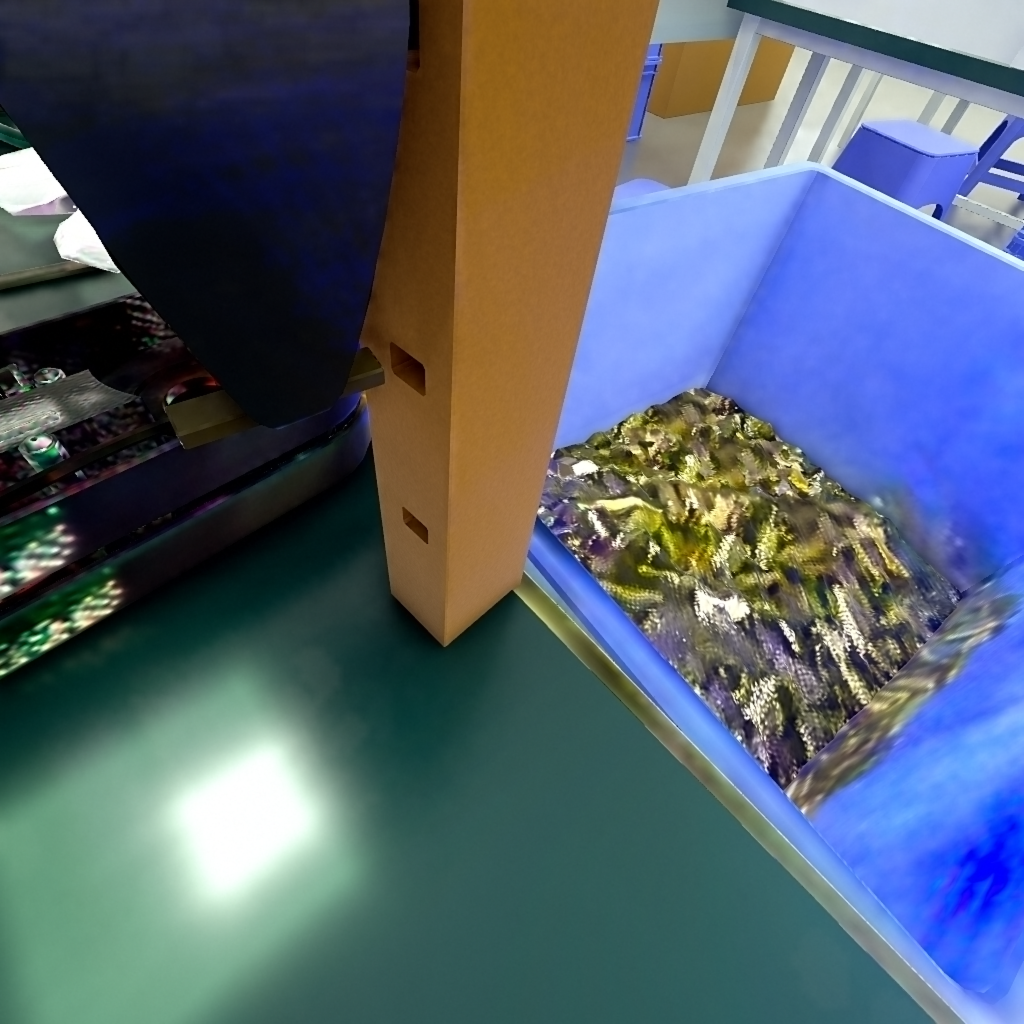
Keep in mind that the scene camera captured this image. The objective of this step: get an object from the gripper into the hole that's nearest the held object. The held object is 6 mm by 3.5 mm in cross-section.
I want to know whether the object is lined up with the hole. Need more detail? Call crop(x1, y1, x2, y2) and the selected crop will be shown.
crop(150, 260, 490, 600)
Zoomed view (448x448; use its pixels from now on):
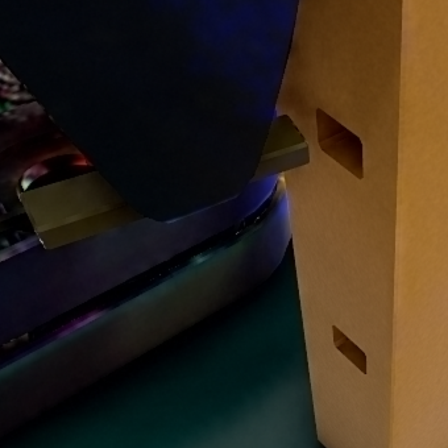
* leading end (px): (299, 138)
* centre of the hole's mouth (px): (339, 144)
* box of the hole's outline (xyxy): [315, 105, 363, 182]
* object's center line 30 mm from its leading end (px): (31, 222)
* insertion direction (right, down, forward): [0.69, -0.52, 0.51]
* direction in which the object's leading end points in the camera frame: [0.82, -0.40, 0.41]
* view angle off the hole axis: 60.7°
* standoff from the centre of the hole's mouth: 5.6 mm
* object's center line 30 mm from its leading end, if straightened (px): (52, 252)
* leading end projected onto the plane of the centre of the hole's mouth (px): (335, 121)
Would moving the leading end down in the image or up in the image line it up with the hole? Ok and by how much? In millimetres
down, 2.6 mm
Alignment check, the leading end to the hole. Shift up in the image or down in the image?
down
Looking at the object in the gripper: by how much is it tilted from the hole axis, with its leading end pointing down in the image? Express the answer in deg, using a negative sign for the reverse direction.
+6.8
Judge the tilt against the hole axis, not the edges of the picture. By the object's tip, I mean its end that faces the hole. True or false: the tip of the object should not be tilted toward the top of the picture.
False
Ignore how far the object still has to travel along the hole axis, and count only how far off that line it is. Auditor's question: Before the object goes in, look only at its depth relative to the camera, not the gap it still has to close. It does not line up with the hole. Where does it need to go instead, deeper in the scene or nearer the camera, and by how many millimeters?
Deeper in the scene, 1.6 mm
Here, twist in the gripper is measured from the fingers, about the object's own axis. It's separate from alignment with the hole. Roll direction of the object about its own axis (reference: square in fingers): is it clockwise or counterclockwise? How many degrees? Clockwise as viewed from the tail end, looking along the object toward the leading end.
clockwise, 16.9°
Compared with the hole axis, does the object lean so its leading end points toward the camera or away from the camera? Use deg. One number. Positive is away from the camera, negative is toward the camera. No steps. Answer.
-9.4
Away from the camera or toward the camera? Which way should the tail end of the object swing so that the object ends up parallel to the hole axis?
toward
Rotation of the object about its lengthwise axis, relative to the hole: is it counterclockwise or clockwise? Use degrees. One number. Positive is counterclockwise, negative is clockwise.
-5.5
